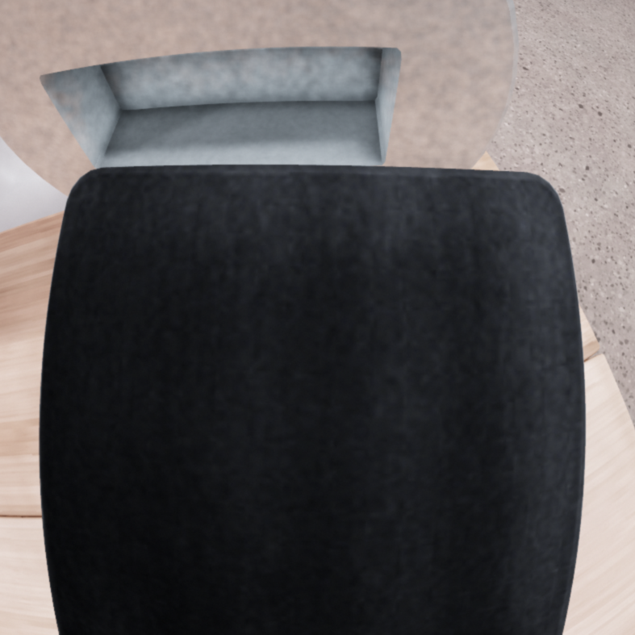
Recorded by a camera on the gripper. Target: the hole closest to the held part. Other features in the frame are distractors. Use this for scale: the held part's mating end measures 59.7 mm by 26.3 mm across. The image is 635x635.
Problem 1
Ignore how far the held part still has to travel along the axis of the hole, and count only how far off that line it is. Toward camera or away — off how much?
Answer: 5.5 mm toward the camera.
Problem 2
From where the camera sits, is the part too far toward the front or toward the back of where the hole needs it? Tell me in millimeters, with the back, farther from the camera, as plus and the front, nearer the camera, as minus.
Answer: -5.5 mm
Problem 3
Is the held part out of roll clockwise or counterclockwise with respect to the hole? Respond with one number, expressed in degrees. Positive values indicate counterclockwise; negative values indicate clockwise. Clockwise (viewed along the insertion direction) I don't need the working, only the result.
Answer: -1
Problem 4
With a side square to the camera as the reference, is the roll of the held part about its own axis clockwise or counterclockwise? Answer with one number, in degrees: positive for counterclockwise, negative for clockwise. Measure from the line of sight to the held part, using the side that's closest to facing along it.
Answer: +1
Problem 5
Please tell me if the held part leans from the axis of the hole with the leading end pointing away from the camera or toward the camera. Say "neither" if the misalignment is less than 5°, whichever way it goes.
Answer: toward
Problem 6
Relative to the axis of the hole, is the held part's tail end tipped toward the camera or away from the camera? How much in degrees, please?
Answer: 10° away
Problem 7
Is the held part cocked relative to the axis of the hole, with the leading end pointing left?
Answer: yes
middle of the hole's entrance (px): (214, 117)
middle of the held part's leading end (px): (310, 202)
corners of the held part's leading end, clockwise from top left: (79, 163), (544, 162), (474, 233), (151, 232)
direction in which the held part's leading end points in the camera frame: [0.01, -0.93, 0.36]
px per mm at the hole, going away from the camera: 4.0
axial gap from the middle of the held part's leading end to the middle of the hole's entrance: 19.1 mm
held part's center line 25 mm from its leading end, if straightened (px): (305, 389)
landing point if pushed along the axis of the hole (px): (313, 107)
